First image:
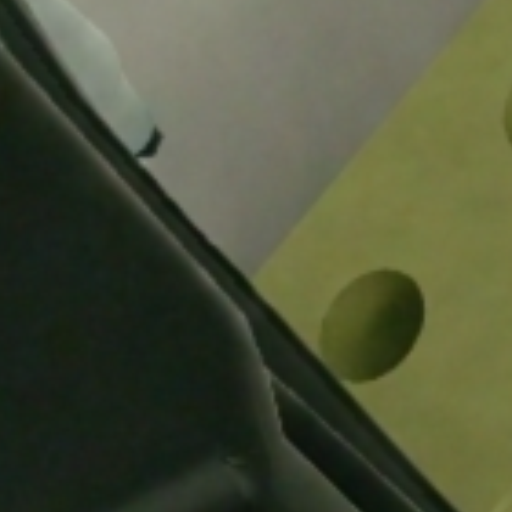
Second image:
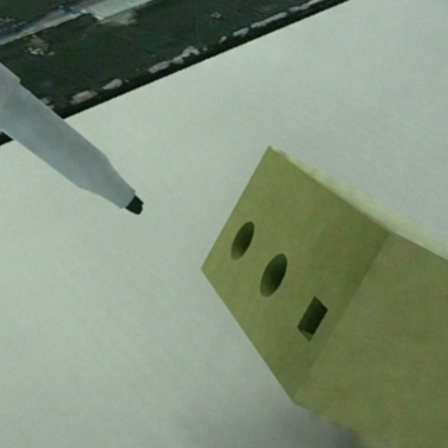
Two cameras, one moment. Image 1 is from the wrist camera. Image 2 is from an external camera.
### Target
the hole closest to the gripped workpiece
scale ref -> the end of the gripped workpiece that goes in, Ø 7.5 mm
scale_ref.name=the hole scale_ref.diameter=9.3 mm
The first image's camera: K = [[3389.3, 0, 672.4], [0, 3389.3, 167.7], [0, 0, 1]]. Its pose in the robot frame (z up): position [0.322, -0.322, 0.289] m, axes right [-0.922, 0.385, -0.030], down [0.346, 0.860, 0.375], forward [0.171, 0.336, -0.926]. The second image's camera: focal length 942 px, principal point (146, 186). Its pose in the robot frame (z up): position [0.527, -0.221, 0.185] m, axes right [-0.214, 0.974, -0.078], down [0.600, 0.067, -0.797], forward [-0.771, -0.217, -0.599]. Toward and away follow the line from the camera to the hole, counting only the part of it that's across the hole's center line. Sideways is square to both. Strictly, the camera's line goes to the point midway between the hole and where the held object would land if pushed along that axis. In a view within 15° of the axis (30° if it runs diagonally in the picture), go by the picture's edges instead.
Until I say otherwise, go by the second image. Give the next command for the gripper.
Swing the gripped workpiece's rear end 12.4 deg toward the bottom of the picture, pivoting on its leading end. Shift the gripped workpiece 0.7 mm nearer to the camera. Then guide it straight in.

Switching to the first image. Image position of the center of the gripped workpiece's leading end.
(150, 149)

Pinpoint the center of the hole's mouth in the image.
(371, 325)

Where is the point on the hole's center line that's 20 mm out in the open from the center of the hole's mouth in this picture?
(218, 212)

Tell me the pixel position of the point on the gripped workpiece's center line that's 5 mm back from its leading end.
(117, 123)

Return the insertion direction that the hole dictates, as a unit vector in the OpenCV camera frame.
[0.47, 0.43, 0.77]

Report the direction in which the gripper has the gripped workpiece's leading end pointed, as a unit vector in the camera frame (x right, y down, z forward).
[0.30, 0.35, 0.89]

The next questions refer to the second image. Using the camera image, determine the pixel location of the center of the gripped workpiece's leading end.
(143, 212)

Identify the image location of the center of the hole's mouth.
(273, 275)

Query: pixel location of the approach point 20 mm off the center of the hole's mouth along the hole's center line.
(186, 234)

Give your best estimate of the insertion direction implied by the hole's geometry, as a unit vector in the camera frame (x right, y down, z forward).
[0.86, 0.42, 0.28]

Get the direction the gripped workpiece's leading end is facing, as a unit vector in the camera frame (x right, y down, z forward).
[0.75, 0.60, 0.27]

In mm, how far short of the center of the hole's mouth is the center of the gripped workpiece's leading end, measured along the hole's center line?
29.2 mm

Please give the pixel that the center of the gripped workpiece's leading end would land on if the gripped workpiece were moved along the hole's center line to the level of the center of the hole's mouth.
(272, 273)

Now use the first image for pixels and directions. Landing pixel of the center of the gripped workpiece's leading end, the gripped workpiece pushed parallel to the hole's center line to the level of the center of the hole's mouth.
(379, 319)
